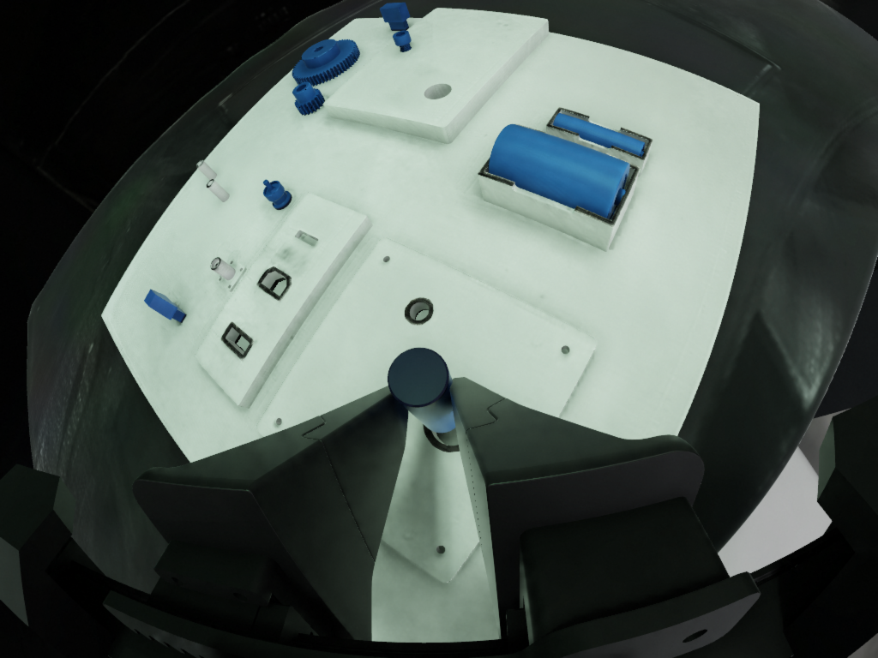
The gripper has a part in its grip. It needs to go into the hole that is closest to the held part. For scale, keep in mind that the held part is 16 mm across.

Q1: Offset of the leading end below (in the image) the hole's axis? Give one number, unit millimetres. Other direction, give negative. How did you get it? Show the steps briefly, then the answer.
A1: Leading end at [441, 412], hole at [452, 423]
Gap along the axis ≈ 4.2 mm
Pushed straight in, it lands at [444, 413]
Its miss has a component of 10.3 px toward the top of the picture
Scale that way ≈ 2.57 px/mm
Offset = 10.3 / 2.57 = 4.0 mm
=> -4.0
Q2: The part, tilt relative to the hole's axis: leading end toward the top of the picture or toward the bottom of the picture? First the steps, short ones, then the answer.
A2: Leading end at [441, 412]
30 mm back along its center line: [429, 393]
If it were straight, that would be at [419, 399]
The difference has a component of 5.0 px toward the top of the picture
At about 3.25 px/mm, that's 5.0 / 3.25 = 1.5 mm
Its tail end leans asin(1.5 / 30) = 3° that way, so its leading end points toward the bottom of the picture
=> Down
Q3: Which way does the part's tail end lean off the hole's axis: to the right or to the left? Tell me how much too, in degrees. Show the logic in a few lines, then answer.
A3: Leading end at [441, 412]
30 mm back along its center line: [429, 393]
If it were straight, that would be at [419, 399]
The difference has a component of 9.5 px to the right
At about 3.21 px/mm, that's 9.5 / 3.21 = 3.0 mm
Its tail end leans asin(3.0 / 30) = 6° that way, so its leading end points to the left
=> Right, 6 degrees
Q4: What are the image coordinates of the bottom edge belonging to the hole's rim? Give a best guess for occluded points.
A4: [452, 445]
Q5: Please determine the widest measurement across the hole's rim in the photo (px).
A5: 45 px
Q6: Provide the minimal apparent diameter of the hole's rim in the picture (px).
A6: 43 px
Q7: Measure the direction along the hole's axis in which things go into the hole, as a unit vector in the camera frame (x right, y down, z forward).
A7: [0.23, 0.33, 0.91]
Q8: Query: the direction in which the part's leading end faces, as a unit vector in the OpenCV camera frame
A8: [0.13, 0.39, 0.91]
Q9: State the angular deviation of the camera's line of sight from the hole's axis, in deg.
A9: 13 degrees
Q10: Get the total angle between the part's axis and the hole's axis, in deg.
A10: 6 degrees
